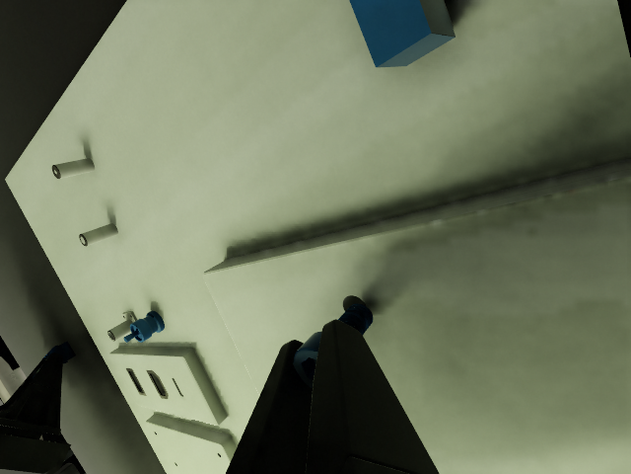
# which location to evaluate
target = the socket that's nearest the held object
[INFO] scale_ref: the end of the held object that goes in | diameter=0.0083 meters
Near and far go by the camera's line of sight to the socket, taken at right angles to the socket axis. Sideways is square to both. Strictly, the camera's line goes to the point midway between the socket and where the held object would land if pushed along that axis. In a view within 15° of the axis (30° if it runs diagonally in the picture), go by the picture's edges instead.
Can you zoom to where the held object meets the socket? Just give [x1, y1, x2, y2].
[320, 270, 420, 370]
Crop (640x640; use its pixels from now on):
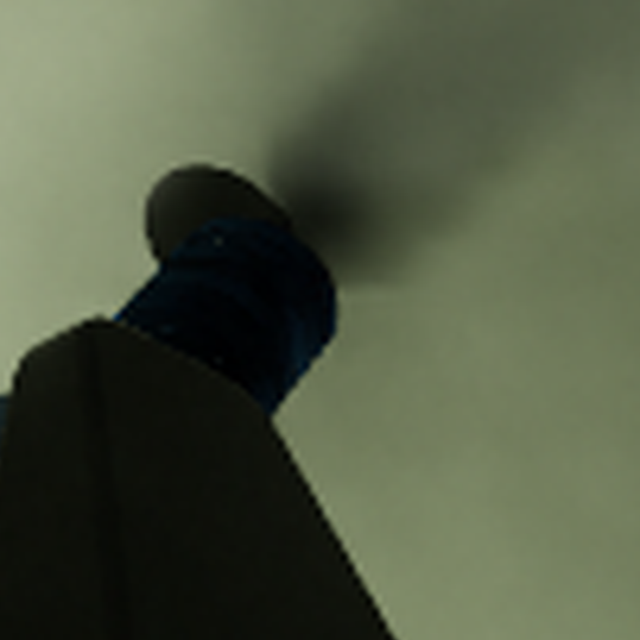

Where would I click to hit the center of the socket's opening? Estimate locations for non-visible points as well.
[222, 246]

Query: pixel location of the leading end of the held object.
[259, 287]

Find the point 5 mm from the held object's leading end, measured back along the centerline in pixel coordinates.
[216, 339]

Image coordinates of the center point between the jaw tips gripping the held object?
[1, 444]

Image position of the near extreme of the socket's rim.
[266, 197]

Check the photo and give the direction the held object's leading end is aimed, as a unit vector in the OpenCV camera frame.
[0.51, -0.32, 0.80]

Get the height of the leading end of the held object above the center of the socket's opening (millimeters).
3

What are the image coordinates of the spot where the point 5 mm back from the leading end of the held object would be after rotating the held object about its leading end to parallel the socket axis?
[210, 342]

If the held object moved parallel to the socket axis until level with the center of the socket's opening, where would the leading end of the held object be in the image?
[292, 250]

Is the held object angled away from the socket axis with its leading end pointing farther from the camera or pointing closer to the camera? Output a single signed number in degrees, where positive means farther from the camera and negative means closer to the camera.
5

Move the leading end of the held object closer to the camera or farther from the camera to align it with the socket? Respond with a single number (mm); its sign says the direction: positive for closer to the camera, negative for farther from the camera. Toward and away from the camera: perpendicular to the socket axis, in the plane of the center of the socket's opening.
-3

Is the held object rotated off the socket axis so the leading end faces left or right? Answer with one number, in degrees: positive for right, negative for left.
-1

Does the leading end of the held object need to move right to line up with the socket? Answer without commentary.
no

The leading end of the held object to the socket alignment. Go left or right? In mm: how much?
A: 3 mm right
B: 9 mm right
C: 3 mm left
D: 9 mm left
C
